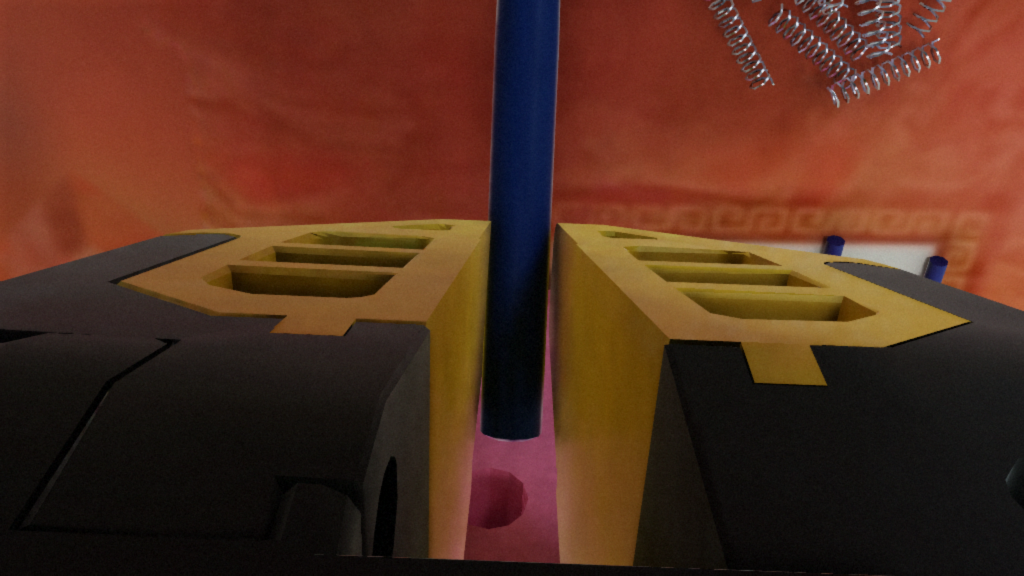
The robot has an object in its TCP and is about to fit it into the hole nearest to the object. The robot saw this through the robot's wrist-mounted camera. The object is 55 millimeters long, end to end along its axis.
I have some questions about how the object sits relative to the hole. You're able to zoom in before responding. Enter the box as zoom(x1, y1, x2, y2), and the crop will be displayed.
zoom(310, 56, 830, 576)
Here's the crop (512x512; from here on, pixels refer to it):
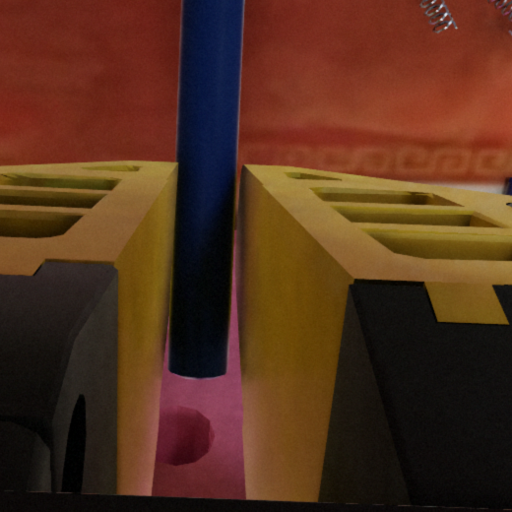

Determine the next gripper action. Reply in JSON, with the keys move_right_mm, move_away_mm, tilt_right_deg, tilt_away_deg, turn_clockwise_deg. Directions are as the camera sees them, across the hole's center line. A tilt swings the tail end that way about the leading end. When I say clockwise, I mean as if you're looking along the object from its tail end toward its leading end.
{"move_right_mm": -2.4, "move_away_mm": 11.1, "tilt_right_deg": 0, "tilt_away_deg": -33, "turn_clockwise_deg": 0}

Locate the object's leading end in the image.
x=197, y=374

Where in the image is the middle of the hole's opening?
x=176, y=434

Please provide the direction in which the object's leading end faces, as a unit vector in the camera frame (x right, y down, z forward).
[-0.04, 0.99, 0.11]

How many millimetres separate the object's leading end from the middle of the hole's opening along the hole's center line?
24 mm

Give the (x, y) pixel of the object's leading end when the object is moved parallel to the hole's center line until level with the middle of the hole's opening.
x=192, y=502

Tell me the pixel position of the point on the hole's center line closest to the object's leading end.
x=180, y=306
